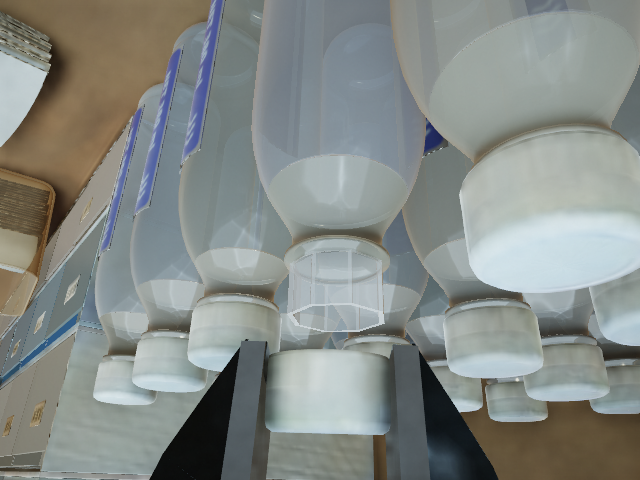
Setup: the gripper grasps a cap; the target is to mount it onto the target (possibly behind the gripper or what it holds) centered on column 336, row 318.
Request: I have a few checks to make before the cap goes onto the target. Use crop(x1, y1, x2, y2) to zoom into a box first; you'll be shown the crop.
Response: crop(220, 250, 430, 460)
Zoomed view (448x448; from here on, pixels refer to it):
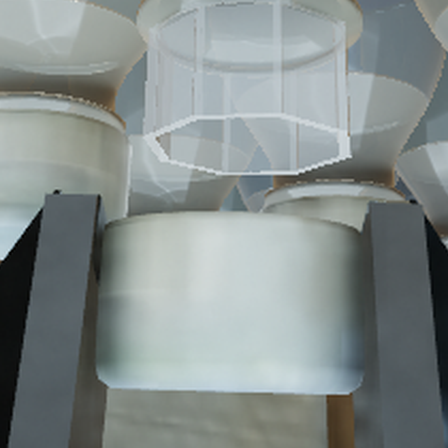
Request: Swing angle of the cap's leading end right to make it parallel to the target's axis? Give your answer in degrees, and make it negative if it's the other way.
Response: 0
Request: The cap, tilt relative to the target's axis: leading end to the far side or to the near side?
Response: near side
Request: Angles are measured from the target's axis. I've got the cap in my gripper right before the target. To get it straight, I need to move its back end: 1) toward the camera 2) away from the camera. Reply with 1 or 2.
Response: 1
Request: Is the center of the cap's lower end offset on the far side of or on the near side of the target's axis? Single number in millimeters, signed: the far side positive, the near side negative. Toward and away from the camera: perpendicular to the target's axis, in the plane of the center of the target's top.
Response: 3
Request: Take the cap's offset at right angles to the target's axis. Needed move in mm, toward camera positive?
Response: 3 mm
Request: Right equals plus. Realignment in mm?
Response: 2 mm
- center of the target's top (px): (248, 146)
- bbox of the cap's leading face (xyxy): [100, 210, 363, 249]
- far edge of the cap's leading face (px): (232, 249)
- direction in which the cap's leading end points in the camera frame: [0.03, -0.93, 0.37]
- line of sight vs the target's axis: 73°
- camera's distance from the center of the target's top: 13.1 cm
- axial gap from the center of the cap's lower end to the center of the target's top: 10 mm
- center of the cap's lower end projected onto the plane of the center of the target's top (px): (233, 152)
